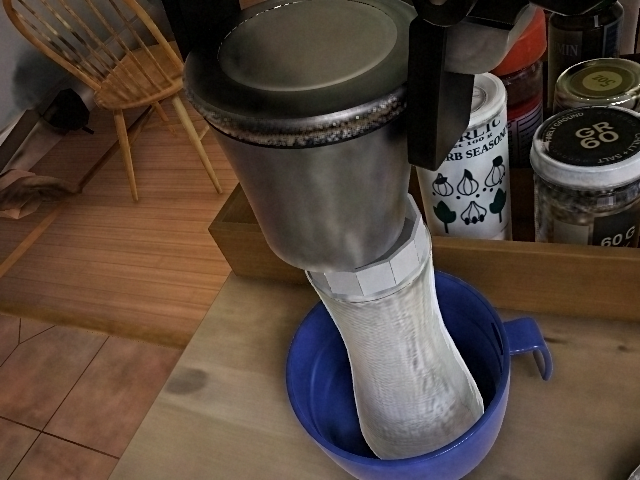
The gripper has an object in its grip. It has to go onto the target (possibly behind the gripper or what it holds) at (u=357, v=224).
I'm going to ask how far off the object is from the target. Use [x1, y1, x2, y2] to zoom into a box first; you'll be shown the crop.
[170, 50, 560, 440]
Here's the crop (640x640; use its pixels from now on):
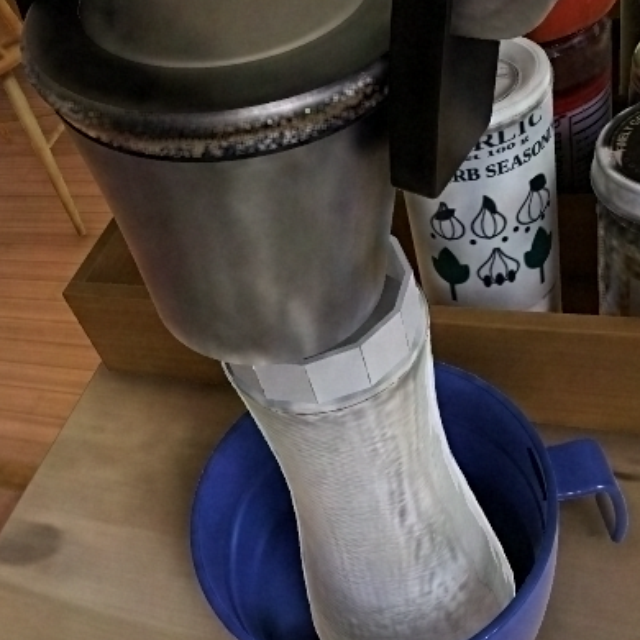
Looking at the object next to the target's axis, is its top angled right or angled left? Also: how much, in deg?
Right, 8°
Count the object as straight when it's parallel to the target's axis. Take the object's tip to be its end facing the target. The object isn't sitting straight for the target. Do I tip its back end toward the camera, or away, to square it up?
Away
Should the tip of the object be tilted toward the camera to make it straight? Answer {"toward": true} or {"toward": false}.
{"toward": true}
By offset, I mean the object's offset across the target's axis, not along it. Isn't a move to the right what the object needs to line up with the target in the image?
Yes
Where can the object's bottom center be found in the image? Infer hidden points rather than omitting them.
(267, 273)
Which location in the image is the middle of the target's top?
(308, 286)
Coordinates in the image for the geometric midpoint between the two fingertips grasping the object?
(254, 132)
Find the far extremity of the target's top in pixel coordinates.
(285, 226)
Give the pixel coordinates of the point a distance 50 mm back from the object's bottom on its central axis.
(235, 61)
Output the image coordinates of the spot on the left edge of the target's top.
(210, 320)
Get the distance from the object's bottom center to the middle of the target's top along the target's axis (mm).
7.6 mm
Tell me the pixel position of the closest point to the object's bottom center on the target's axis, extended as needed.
(299, 260)
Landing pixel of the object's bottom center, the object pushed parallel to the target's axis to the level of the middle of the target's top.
(277, 299)
